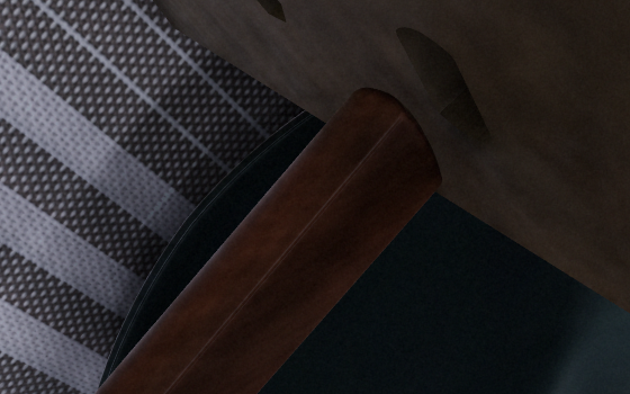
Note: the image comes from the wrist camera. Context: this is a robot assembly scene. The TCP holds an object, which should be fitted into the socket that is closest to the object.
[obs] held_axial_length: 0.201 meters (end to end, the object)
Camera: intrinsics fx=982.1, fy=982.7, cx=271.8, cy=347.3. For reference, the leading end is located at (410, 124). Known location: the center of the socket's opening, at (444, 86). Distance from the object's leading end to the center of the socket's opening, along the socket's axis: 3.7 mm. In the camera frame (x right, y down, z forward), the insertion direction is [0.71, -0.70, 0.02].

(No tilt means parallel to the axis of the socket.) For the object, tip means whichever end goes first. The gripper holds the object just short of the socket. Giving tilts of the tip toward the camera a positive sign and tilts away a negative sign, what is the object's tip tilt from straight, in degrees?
-6°
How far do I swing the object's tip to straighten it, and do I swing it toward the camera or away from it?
6°, toward the camera
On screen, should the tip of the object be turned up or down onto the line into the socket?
down
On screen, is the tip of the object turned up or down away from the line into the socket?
up
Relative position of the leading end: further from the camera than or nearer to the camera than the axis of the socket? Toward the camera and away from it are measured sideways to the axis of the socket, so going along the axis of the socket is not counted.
further
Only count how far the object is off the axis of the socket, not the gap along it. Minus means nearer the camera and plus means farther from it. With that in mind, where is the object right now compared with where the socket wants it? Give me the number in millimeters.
+7.9 mm
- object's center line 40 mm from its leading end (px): (199, 369)
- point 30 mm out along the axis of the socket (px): (260, 268)
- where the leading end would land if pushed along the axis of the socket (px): (431, 103)
